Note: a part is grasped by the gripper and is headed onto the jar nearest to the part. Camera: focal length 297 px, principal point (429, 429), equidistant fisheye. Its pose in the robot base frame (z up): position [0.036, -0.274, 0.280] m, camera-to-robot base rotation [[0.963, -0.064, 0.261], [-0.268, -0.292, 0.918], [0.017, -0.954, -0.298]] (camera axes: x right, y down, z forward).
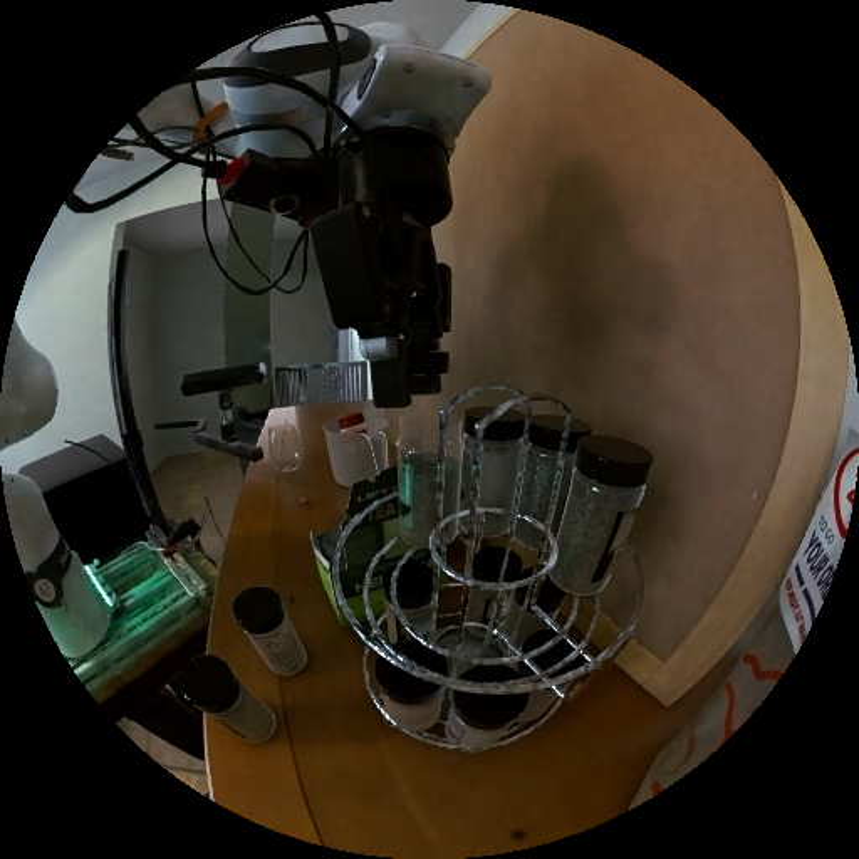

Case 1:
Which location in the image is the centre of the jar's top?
(430, 439)
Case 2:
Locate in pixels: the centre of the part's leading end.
(413, 370)
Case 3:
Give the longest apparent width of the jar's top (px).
66 px
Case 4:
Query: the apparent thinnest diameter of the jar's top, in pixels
22 px
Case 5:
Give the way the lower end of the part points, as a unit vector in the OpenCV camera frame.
[-0.03, 0.95, 0.30]
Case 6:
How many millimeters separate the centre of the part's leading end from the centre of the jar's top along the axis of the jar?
45 mm
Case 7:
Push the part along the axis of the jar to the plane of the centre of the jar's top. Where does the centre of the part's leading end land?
(412, 439)
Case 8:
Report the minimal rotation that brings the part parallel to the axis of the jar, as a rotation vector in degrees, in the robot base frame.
[0, -1, 0]
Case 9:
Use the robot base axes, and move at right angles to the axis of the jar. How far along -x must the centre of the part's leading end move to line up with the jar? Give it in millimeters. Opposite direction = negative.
-11
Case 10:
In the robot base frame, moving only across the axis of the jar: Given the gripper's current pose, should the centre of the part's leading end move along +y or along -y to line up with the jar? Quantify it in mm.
Hard to tell from this view: probably between 12 mm -y and 1 mm -y. I'd look again from closer, or from another side.
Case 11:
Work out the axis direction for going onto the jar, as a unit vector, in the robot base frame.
[0.00, 0.00, -1.00]
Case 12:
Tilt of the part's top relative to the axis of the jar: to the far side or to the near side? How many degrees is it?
0°
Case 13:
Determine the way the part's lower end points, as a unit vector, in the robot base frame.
[-0.01, 0.00, -1.00]
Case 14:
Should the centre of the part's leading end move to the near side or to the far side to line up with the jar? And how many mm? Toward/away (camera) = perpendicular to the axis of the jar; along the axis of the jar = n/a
Hard to tell from this view: somewhere between 11 mm to the near side and 3 mm to the far side. I'd look again from closer, or from another side.
